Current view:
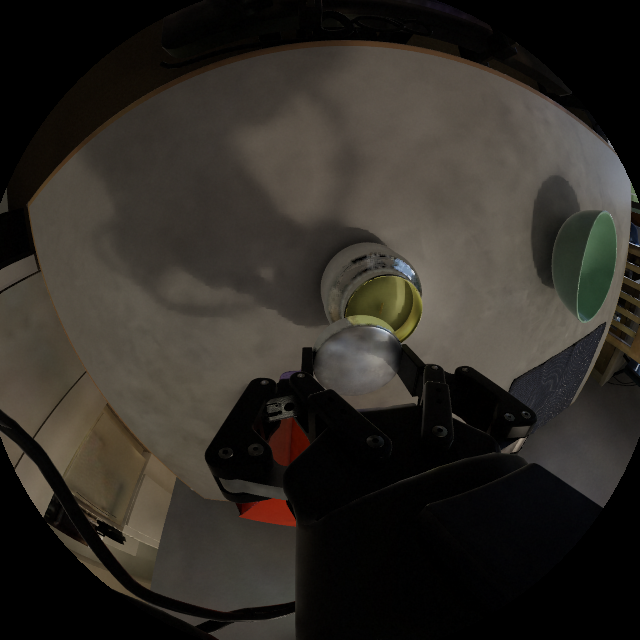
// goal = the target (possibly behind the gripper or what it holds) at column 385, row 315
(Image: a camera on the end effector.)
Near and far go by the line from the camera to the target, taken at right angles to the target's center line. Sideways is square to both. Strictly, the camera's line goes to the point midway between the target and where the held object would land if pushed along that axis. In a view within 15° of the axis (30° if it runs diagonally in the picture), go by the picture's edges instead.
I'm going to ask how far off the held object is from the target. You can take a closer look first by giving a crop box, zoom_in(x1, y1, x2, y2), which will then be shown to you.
zoom_in(240, 260, 490, 510)
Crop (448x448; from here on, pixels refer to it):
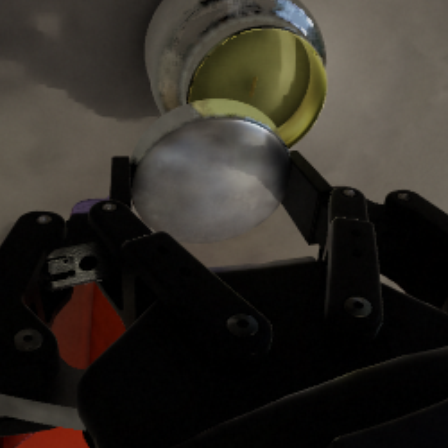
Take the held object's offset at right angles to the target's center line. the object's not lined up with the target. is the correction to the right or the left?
to the right
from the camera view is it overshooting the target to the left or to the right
to the left
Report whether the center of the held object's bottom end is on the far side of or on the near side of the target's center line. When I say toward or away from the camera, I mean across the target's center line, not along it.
Far side
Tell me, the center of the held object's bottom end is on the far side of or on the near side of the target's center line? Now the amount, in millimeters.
Far side, 18.0 mm
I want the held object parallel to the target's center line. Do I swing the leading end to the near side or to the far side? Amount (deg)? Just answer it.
Far side, 1.4 degrees
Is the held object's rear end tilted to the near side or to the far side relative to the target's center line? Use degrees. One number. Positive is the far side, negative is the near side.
+1.4
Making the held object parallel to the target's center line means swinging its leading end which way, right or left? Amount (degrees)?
Left, 1.3 degrees
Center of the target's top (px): (260, 98)
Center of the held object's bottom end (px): (208, 168)
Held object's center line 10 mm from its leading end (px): (212, 183)
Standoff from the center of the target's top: 1.5 mm
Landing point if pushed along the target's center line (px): (207, 166)
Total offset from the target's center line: 35.3 mm
